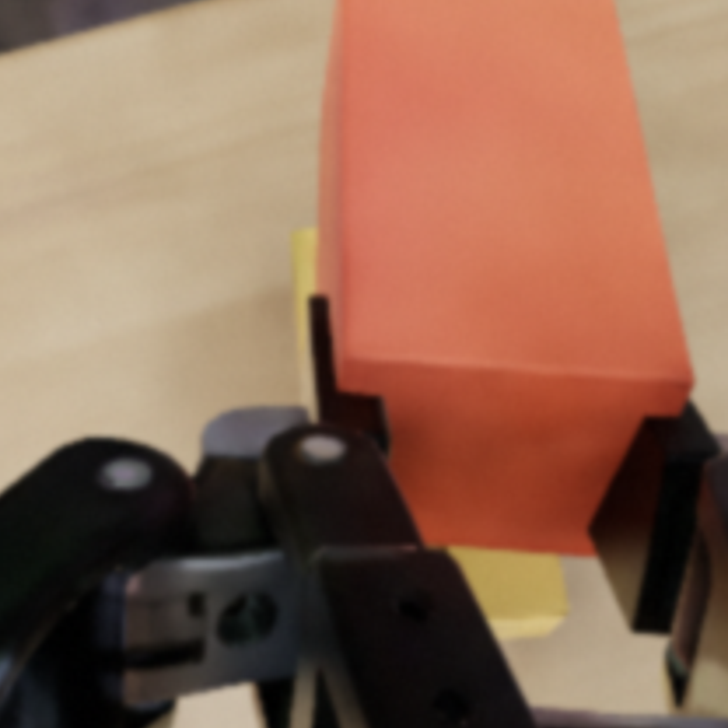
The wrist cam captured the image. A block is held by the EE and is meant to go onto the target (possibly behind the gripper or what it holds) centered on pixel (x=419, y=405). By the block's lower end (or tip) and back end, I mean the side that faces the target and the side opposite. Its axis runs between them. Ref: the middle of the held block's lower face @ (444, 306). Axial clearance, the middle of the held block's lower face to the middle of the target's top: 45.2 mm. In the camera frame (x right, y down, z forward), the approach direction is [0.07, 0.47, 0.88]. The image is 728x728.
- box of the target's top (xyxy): [287, 206, 574, 636]
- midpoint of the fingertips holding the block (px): (457, 374)
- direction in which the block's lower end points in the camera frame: [-0.02, 0.70, 0.72]
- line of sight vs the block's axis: 41°
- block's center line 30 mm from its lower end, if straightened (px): (467, 210)
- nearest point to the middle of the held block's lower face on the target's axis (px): (443, 303)
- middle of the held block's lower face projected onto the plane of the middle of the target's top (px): (420, 408)
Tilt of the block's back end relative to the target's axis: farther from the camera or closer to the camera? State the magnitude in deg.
farther, 17°
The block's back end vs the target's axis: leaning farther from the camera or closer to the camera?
farther
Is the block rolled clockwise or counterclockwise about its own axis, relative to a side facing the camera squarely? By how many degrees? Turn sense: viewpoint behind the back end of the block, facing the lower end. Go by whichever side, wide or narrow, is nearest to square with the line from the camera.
counterclockwise, 13°
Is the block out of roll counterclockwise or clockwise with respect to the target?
clockwise
